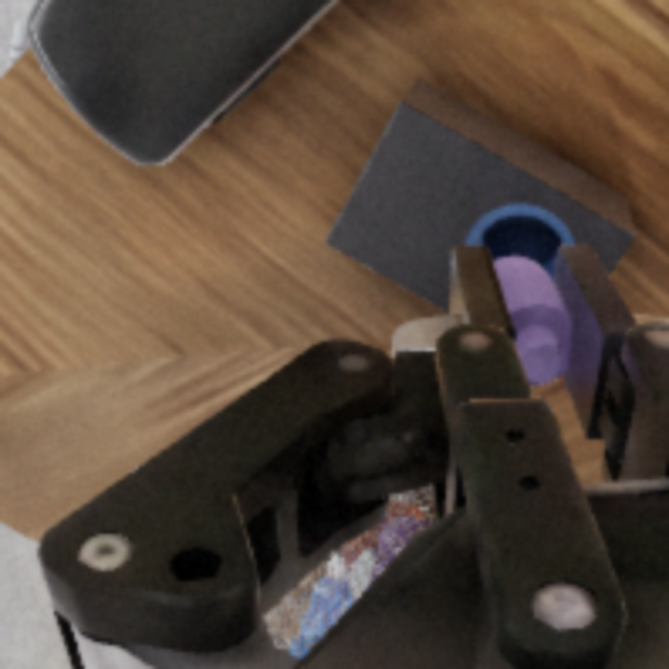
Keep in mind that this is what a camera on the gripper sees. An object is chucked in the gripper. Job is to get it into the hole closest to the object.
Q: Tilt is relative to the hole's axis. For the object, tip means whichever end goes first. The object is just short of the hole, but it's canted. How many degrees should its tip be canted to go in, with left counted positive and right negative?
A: -12°

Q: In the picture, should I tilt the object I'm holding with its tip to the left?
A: No

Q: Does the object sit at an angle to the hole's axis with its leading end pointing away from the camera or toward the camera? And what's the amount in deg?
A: Away, 2°

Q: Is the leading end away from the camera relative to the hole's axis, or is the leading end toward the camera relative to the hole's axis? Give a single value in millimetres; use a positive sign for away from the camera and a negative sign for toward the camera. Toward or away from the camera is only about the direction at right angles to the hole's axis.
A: -3.1

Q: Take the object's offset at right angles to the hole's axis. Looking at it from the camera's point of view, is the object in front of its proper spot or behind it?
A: front

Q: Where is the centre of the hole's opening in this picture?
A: [520, 258]

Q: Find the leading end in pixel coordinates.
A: [512, 291]

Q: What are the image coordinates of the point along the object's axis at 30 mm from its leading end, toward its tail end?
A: [537, 357]

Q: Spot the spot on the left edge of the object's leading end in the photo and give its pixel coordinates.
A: [473, 290]

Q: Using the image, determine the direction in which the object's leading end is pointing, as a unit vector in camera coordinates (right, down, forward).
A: [0.06, -0.36, 0.93]

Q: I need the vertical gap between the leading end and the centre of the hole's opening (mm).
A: 26.8 mm

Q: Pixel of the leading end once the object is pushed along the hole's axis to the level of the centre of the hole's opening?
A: [517, 246]

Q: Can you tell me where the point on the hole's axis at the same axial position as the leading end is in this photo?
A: [515, 305]
